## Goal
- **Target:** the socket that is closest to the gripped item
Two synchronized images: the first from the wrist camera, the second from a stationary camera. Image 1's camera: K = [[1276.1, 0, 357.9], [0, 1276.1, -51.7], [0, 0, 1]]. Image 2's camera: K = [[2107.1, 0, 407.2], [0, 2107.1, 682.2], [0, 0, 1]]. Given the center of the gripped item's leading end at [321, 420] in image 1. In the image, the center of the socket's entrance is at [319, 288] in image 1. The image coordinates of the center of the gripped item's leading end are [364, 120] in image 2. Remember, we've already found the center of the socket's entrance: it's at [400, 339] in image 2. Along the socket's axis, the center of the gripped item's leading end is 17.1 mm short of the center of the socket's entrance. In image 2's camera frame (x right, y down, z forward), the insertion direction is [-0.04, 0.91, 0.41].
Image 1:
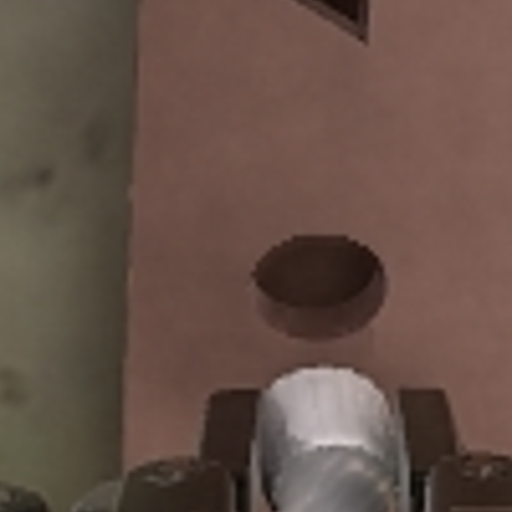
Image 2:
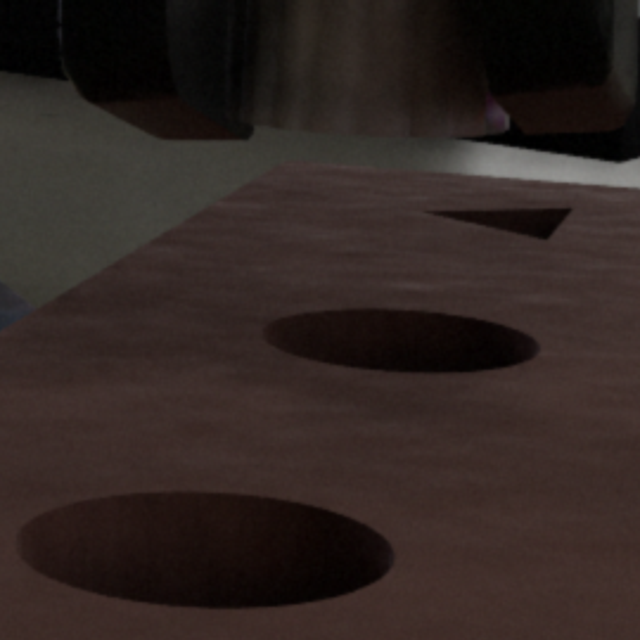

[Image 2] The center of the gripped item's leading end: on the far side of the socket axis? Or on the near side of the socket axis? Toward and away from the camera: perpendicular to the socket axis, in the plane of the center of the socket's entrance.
Near side
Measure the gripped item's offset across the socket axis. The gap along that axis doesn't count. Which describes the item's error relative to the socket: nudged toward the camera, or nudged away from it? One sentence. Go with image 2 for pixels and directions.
It's nudged toward the camera.
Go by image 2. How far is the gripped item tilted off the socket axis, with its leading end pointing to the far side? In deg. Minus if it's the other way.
-2
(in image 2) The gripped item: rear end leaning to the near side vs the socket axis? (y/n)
No
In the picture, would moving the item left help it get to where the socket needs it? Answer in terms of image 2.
No
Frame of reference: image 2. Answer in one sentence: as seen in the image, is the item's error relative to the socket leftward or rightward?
Its error is leftward.
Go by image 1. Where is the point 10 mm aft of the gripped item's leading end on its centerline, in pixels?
[327, 462]
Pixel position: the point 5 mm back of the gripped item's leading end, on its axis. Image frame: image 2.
[367, 40]
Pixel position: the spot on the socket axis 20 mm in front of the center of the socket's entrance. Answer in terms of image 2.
[410, 54]
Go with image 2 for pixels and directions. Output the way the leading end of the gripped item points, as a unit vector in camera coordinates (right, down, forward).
[-0.04, 0.93, 0.37]
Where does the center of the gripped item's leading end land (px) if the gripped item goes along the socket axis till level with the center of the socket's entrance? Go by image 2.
[357, 377]
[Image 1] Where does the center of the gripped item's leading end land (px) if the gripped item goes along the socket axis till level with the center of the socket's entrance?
[311, 353]
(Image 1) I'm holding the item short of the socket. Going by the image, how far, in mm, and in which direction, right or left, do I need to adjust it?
2.7 mm, right
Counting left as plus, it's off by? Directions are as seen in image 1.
2.7 mm
